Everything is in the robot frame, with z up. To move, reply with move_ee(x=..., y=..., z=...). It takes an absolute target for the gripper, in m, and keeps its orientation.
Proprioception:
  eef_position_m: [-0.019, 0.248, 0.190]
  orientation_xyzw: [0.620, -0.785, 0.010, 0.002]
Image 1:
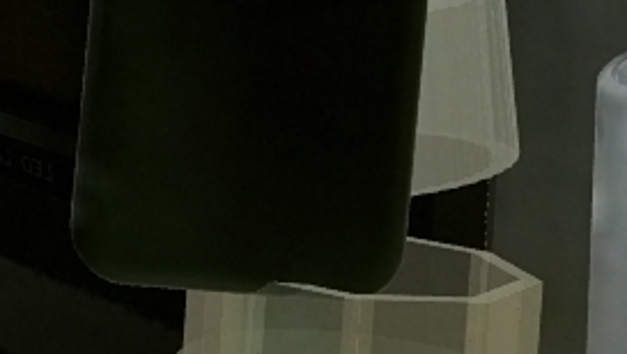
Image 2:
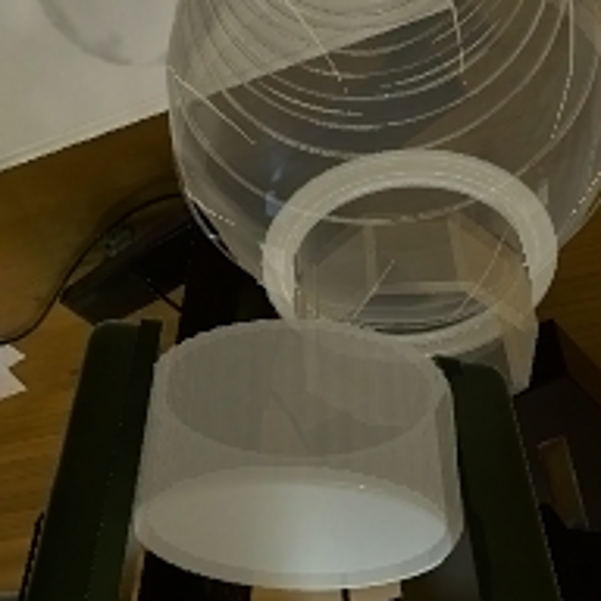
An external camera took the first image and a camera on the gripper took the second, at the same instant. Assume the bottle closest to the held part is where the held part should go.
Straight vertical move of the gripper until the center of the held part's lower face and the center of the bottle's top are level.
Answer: move_ee(x=-0.019, y=0.248, z=0.185)
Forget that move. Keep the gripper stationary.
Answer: move_ee(x=-0.019, y=0.248, z=0.190)
